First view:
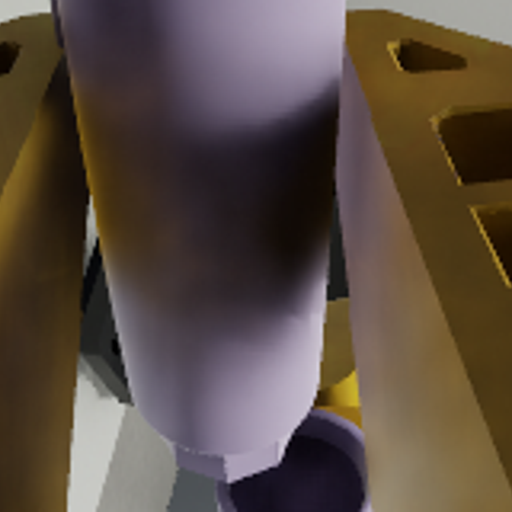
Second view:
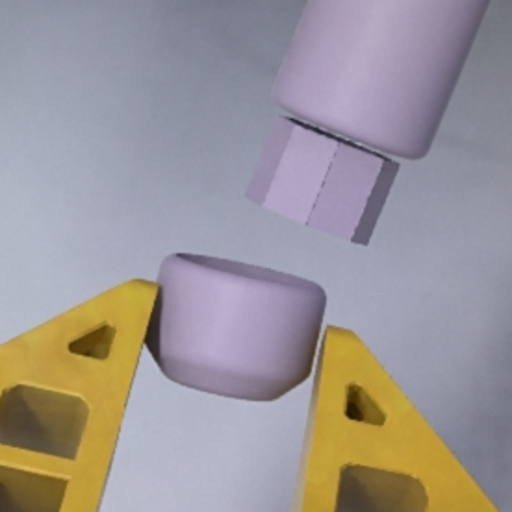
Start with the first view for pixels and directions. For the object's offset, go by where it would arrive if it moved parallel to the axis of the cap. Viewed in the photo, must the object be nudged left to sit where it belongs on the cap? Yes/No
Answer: No
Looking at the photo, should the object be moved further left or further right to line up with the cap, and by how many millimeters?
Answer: Further right, 9.0 mm
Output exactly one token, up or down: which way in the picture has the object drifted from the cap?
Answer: up
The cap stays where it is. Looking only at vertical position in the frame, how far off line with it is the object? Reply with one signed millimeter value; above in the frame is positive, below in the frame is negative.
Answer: +6.0 mm
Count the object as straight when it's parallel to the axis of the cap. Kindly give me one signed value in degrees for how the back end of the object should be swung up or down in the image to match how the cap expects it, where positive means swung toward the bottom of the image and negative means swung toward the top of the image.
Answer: +10°
